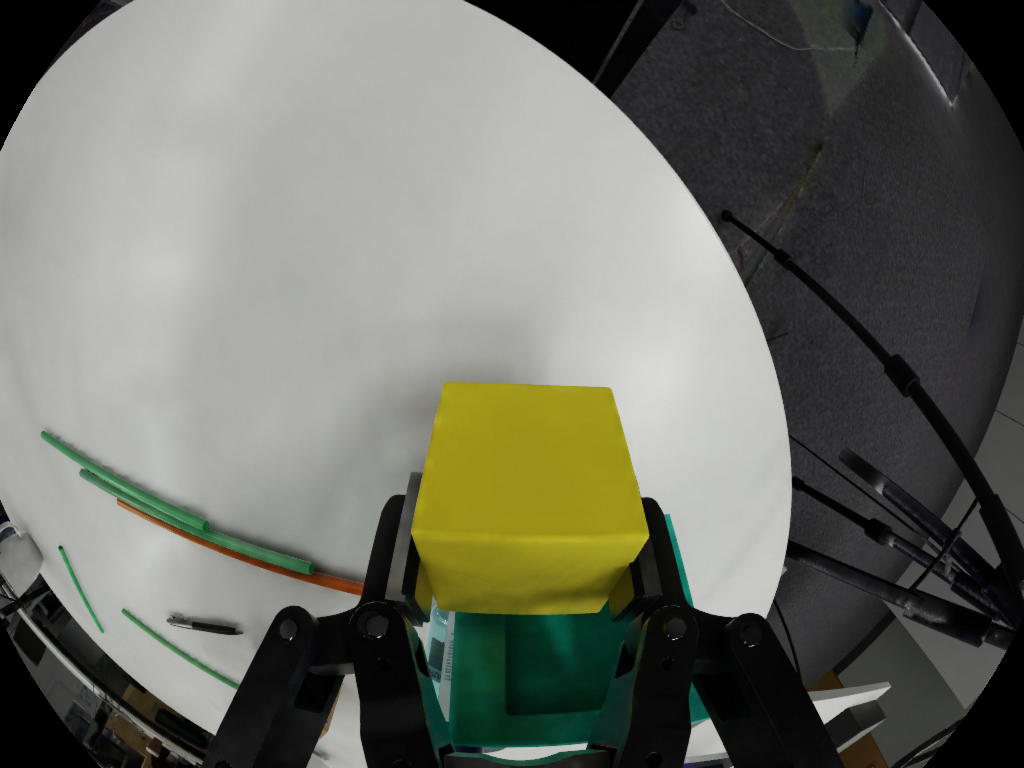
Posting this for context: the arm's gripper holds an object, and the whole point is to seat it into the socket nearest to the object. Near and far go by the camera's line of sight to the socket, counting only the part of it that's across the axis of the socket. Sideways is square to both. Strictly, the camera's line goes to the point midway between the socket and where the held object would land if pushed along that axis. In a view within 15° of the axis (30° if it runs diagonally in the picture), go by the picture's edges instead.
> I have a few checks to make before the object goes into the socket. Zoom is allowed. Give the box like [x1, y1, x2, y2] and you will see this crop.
[340, 368, 740, 768]
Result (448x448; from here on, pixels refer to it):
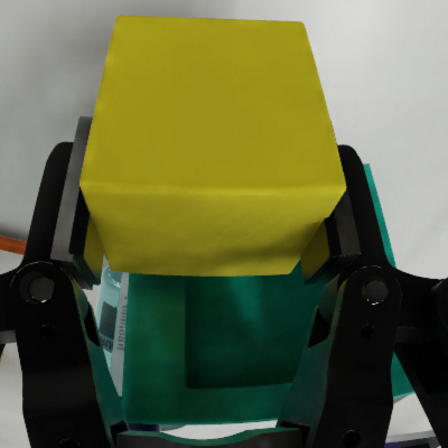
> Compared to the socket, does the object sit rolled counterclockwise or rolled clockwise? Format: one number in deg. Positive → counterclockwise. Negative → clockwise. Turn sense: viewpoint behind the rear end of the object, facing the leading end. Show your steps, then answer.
Across its leading end, its midline runs from [119, 195] to [282, 198]
Matched to the socket, that would run from [119, 196] to [282, 197]
So it's rolled about 1° clockwise
Answer: -1
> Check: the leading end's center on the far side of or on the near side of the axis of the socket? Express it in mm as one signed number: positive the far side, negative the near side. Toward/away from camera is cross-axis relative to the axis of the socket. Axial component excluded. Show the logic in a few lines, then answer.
Leading end at [201, 198], socket at [271, 301]
Gap along the axis ≈ 10.5 mm
Pushed straight in, it lands at [199, 213]
Its miss has a component of 62.9 px to the far side
Scale that way ≈ 2.98 px/mm
Offset = 62.9 / 2.98 = 21.1 mm
Answer: 21.1
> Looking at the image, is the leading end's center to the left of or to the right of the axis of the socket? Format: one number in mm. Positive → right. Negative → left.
-30.1
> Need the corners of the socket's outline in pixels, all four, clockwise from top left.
[185, 227], [338, 221], [364, 371], [184, 388]
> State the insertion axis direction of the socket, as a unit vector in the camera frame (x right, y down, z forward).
[-0.04, 0.78, 0.63]
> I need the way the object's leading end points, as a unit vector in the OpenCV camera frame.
[-0.03, 0.79, 0.62]
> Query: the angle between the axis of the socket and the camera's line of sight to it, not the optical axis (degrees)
18
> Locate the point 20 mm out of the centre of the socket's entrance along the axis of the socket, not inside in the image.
[287, 283]
